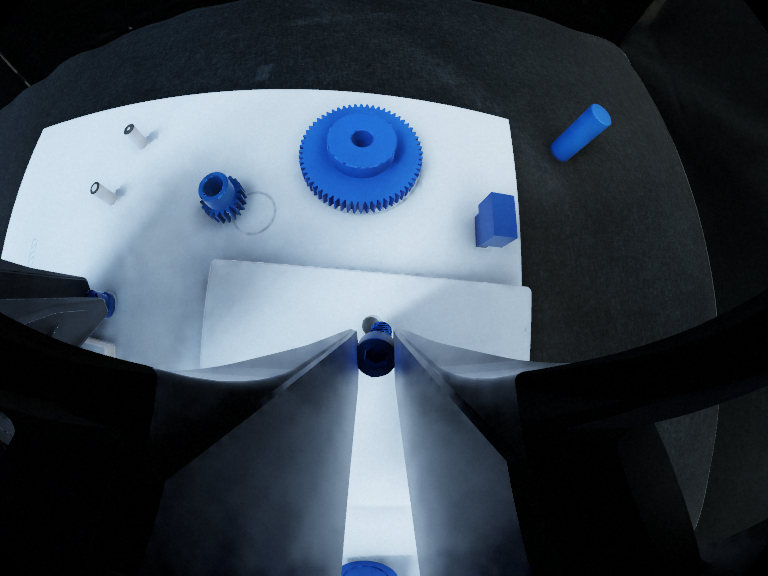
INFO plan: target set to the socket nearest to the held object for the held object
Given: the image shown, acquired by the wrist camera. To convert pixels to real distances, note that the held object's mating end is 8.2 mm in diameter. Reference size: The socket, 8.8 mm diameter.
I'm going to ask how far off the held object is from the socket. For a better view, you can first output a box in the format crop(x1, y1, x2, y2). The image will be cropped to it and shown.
crop(340, 280, 440, 380)
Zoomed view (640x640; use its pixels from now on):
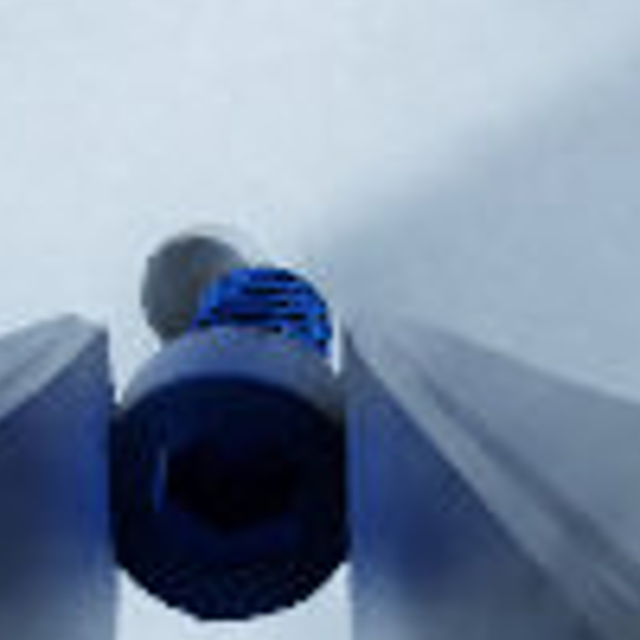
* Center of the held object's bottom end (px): x=263, y=328
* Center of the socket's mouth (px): x=211, y=293
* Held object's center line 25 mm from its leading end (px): x=231, y=477
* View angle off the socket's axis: 5°
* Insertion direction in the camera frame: [-0.11, 0.15, 0.98]

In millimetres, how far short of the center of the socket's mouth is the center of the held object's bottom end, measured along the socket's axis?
Hard to tell from nearly end-on: roughly 4 to 18 mm. A look from the side would settle it.
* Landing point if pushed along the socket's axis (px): x=248, y=330

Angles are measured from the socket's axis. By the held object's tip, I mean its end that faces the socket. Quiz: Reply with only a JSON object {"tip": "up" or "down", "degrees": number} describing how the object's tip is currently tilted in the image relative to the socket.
{"tip": "up", "degrees": 18}

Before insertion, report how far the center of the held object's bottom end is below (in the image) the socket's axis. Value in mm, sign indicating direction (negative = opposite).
+2.4

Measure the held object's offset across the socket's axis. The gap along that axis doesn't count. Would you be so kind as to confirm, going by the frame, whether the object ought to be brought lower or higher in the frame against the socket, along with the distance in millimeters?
Higher, 2.4 mm

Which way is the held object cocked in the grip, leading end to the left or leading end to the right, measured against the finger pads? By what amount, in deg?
Right, 4°

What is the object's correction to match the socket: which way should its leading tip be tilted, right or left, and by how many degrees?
Left, 9 degrees

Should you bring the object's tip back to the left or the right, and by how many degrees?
The left, 9°
